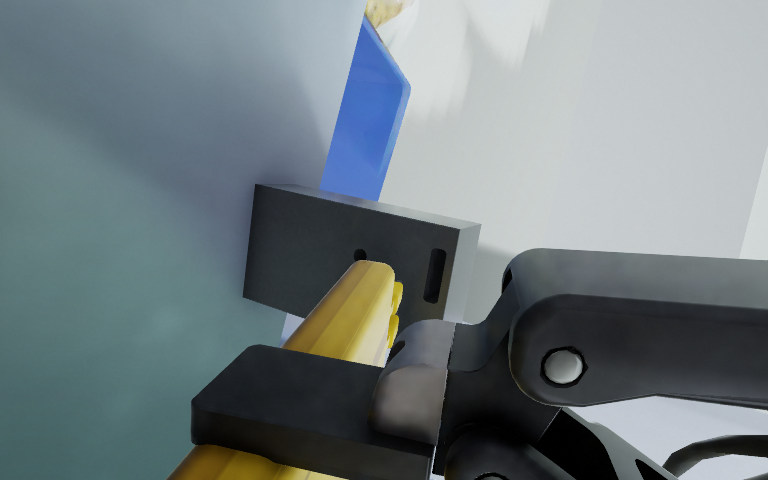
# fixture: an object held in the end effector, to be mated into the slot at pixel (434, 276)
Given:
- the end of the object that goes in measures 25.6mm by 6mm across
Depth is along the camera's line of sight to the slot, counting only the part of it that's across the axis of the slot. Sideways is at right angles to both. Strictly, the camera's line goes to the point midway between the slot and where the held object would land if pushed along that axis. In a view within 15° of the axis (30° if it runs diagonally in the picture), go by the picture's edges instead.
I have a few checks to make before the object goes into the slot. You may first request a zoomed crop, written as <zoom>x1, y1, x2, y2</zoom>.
<zoom>230, 140, 510, 420</zoom>
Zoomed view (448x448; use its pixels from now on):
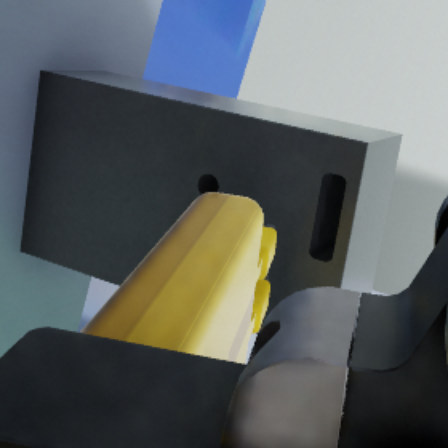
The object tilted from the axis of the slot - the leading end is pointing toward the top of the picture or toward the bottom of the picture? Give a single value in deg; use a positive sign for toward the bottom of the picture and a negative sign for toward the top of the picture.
-13
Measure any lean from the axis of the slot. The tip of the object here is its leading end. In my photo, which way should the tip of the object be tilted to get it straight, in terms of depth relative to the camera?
Toward the camera
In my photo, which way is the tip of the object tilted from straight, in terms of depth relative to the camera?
Away from the camera
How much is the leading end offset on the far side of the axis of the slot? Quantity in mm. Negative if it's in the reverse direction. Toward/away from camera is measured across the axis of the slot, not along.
19.1
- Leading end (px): (266, 260)
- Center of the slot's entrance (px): (327, 217)
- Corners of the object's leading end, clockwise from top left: (267, 223), (275, 225), (266, 295), (258, 294)
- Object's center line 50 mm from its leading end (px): (237, 329)
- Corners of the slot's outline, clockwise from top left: (323, 171), (347, 177), (331, 263), (308, 257)
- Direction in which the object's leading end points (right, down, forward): [0.17, -0.21, 0.96]
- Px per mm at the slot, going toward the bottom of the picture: 3.3
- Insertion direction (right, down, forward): [0.44, -0.09, 0.90]
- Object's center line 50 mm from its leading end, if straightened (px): (182, 302)
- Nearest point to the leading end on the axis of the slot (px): (314, 224)
